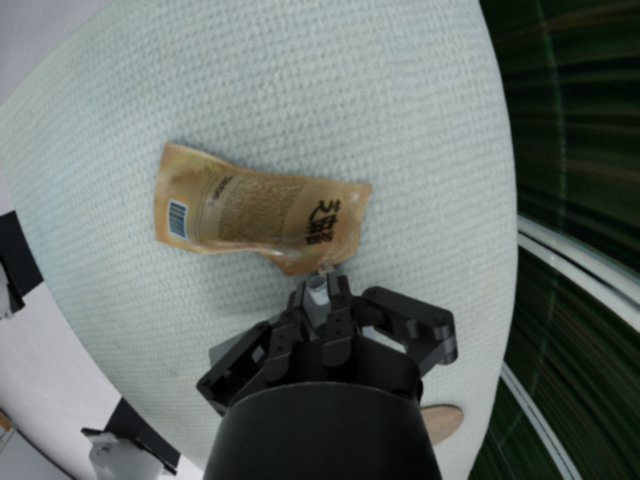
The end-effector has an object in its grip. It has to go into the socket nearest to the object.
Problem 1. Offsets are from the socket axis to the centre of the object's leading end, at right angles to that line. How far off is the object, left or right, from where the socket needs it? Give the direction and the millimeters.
9.2 mm right
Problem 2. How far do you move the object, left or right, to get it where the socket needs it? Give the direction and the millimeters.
9.2 mm left
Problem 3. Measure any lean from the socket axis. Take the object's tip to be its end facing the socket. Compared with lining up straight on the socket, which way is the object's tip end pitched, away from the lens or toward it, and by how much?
Away from the lens, 6°
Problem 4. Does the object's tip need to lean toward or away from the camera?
It needs to lean toward the camera.
